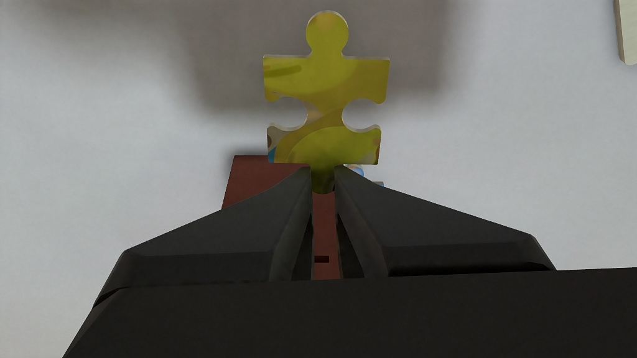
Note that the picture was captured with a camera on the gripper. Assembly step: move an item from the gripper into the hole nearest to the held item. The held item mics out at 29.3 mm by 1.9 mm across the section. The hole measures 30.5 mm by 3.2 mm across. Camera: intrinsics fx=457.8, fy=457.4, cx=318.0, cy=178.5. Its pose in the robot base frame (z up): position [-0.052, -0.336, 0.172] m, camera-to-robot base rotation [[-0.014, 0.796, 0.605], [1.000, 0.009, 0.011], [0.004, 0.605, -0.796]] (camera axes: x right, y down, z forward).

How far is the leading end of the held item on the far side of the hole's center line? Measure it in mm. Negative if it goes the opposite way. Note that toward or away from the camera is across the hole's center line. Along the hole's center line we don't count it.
-8.3

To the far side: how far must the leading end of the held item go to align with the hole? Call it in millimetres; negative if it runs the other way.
+8.3

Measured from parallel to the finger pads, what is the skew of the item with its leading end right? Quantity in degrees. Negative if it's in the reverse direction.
-3

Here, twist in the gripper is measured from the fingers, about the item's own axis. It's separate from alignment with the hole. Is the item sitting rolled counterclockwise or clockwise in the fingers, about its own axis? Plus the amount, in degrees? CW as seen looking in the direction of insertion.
1° clockwise

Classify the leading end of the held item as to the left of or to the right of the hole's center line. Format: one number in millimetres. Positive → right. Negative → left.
+11.8

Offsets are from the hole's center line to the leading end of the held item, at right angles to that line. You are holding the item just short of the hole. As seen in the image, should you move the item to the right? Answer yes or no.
No

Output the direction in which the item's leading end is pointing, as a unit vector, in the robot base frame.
[1.00, -0.01, 0.02]

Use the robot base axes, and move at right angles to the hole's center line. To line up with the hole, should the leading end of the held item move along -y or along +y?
-y

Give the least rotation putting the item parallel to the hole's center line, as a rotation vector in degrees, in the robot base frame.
[0, 1, 0]

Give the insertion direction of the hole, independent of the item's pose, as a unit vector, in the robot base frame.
[1.00, 0.00, 0.00]
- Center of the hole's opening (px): [284, 259]
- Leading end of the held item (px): [322, 192]
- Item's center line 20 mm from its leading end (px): [324, 130]
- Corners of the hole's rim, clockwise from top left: [240, 255], [329, 255], [329, 262], [239, 262]
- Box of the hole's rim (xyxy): [239, 255, 329, 262]
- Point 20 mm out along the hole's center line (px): [282, 215]
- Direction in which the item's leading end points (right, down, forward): [-0.02, 0.81, 0.59]
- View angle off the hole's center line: 43°
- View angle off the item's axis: 52°
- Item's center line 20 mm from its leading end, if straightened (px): [323, 131]
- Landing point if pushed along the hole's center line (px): [320, 277]
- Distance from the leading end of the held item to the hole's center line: 14.5 mm
